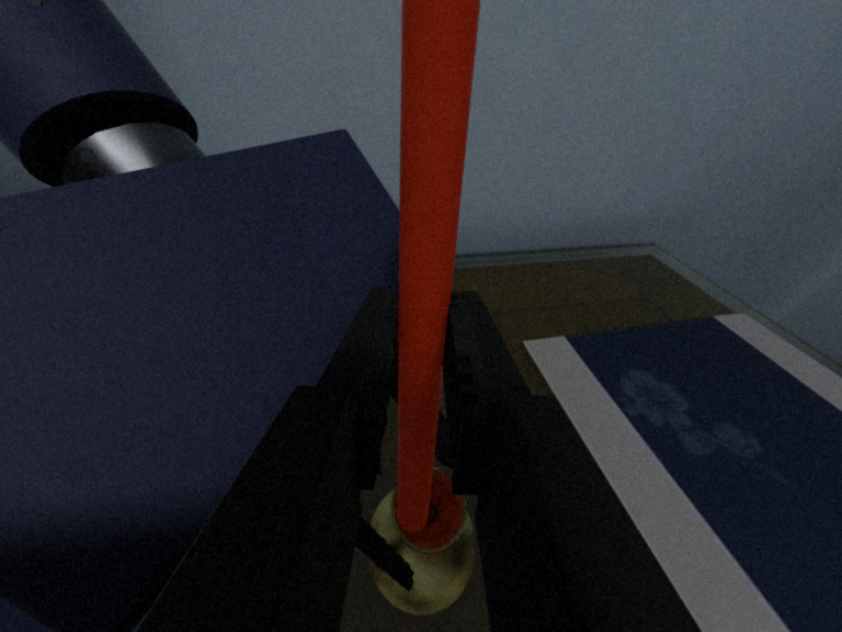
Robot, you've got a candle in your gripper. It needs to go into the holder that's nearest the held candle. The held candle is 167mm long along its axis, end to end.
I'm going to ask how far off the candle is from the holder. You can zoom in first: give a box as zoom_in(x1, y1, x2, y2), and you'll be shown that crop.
zoom_in(270, 362, 540, 632)
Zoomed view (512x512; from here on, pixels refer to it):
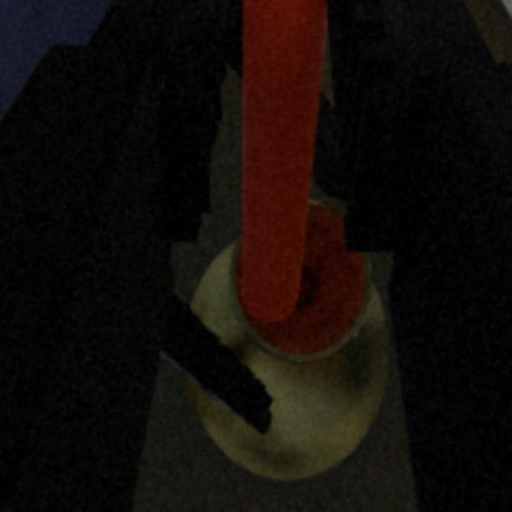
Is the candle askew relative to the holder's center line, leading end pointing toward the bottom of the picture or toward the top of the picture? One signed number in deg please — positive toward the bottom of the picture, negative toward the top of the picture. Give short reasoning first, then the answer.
Leading end at [270, 291]
50 mm back along its center line: [279, 129]
If it were straight, that would be at [280, 193]
The difference has a component of 66.4 px toward the top of the picture
At about 6.83 px/mm, that's 66.4 / 6.83 = 9.7 mm
Its top leans asin(9.7 / 50) = 11° that way, so its leading end points toward the bottom of the picture
Answer: 11
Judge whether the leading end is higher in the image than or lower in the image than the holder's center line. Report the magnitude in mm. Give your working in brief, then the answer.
Leading end at [270, 291], holder at [300, 271]
Gap along the axis ≈ 24.4 mm
Pushed straight in, it lands at [267, 320]
Its miss has a component of 49.2 px toward the bottom of the picture
Scale that way ≈ 4.99 px/mm
Offset = 49.2 / 4.99 = 9.9 mm
Answer: Lower, 9.9 mm
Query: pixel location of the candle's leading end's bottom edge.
[270, 325]
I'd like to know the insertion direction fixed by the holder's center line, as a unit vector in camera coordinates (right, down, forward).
[-0.05, 0.74, 0.68]
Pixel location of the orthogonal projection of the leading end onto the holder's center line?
[307, 237]
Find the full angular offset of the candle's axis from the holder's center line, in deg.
11°
